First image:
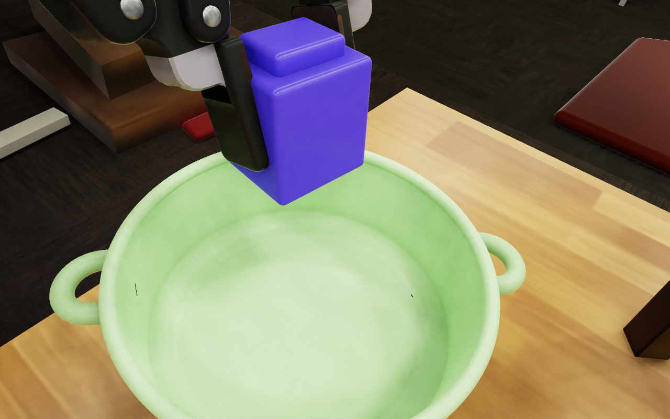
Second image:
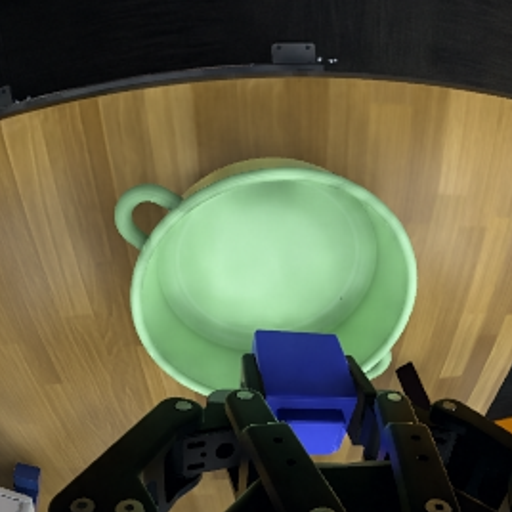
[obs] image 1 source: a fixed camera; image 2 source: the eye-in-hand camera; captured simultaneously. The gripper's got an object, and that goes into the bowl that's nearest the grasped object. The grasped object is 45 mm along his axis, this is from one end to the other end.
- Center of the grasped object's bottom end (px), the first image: x=296, y=164
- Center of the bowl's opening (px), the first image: x=307, y=254
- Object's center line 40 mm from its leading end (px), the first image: x=292, y=52
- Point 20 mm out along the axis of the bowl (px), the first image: x=310, y=220
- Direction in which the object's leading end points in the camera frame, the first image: [-0.03, 0.75, 0.66]
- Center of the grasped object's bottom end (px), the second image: x=290, y=359
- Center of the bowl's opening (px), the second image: x=279, y=312
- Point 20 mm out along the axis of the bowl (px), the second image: x=284, y=337
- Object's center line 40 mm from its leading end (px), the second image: x=305, y=428
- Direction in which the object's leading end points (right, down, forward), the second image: [-0.03, -0.60, 0.80]
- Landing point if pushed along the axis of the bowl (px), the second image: x=277, y=301
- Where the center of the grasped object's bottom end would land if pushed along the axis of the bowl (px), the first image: x=292, y=245

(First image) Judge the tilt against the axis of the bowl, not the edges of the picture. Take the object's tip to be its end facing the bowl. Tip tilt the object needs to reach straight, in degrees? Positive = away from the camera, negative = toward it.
+3°

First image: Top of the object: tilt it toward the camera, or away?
Toward

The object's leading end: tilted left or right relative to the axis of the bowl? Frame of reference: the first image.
Right

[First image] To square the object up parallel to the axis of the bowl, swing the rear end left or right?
Right

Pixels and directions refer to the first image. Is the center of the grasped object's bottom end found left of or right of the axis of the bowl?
Left

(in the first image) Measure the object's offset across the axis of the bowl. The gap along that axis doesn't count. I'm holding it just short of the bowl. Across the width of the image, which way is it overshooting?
To the left.

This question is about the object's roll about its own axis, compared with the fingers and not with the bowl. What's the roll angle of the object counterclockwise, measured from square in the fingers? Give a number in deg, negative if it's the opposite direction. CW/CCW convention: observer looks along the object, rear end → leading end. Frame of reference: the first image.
-3

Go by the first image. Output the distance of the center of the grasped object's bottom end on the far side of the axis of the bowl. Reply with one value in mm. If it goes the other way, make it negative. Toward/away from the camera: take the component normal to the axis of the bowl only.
+4
